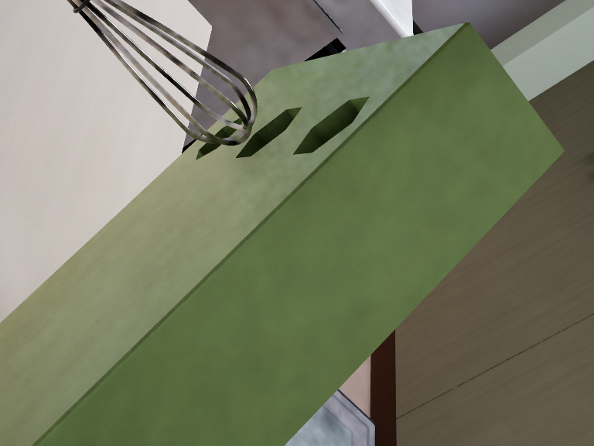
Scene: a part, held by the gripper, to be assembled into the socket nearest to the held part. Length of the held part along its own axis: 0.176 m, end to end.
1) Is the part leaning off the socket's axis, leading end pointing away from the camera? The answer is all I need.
Yes

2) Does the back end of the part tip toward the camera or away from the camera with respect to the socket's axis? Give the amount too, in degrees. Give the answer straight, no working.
7° toward

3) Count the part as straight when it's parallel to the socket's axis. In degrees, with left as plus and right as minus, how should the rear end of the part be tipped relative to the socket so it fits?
-10°

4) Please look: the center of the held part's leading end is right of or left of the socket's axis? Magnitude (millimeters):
4 mm left

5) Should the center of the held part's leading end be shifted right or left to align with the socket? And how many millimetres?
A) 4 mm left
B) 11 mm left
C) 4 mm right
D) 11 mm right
C
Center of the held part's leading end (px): [250, 134]
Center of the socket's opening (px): [268, 132]
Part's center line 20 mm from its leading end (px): [184, 79]
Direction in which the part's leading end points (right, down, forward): [0.72, 0.58, 0.38]
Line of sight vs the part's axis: 72°
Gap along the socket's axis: 3 mm
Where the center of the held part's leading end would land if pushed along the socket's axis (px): [257, 142]
